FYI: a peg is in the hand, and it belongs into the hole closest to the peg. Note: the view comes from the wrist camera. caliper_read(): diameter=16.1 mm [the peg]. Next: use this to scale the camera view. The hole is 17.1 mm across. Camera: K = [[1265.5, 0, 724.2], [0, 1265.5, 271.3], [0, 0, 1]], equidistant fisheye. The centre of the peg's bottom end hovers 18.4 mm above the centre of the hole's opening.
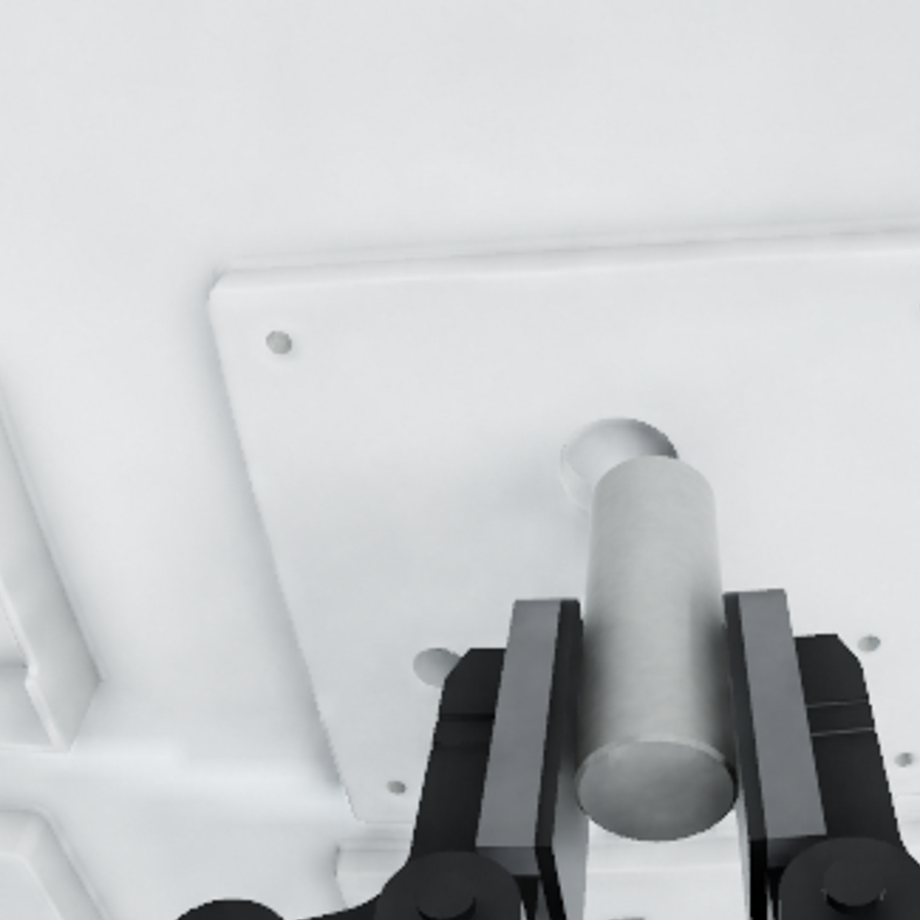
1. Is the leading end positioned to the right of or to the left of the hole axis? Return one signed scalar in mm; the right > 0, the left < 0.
4.6

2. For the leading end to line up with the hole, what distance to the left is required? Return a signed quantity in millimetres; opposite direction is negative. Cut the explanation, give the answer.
4.6

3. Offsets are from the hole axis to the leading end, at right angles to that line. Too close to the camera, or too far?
Too close.

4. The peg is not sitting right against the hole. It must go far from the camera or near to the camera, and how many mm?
Far from the camera, by 6.8 mm.

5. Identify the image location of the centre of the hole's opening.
(619, 469)

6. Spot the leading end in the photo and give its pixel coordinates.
(653, 505)

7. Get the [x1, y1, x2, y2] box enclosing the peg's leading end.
[590, 453, 715, 555]

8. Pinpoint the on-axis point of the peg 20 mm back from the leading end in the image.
(654, 604)

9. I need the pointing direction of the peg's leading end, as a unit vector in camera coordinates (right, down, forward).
[-0.05, -0.41, 0.91]

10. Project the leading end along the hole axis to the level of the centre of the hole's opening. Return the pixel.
(651, 429)
